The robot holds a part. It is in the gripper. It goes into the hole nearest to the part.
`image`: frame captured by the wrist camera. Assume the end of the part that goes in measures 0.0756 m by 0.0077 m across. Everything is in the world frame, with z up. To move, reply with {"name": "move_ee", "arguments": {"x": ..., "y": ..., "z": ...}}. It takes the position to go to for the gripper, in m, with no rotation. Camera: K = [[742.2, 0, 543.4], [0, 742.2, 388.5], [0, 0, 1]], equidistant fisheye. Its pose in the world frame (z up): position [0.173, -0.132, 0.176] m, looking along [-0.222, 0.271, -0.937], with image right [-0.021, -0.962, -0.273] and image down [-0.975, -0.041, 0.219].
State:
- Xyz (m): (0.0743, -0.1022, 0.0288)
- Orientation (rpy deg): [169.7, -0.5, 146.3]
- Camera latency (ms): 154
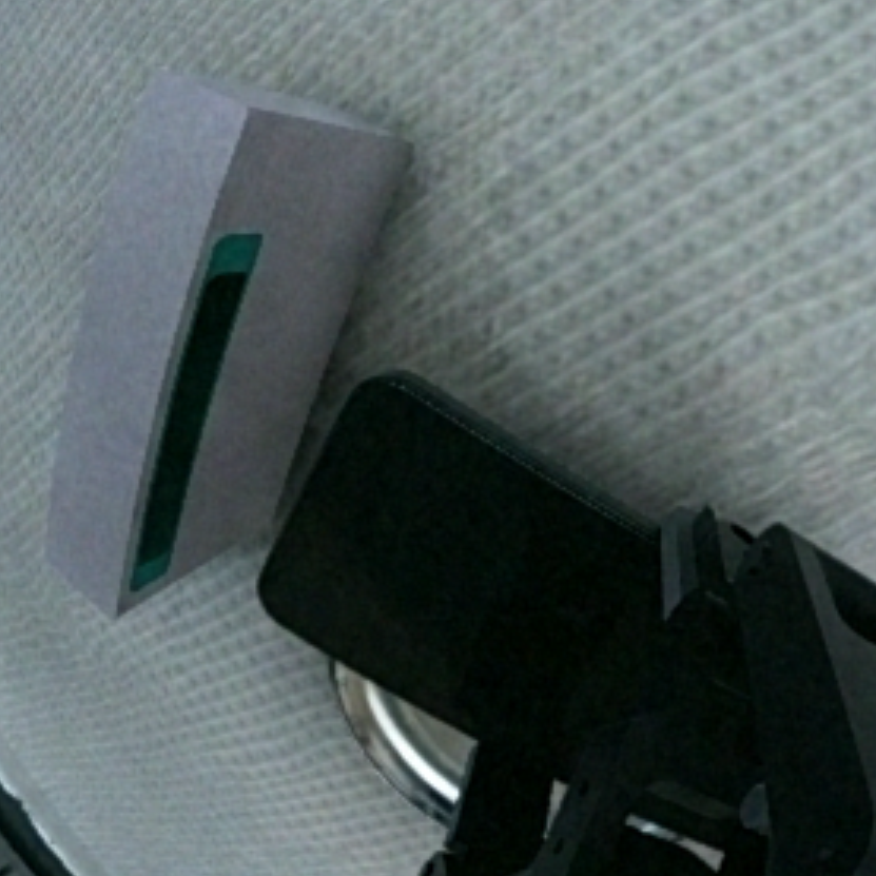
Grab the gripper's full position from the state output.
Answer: (0.0743, -0.1022, 0.0288)
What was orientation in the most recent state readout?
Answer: [169.7, -0.5, 146.3]
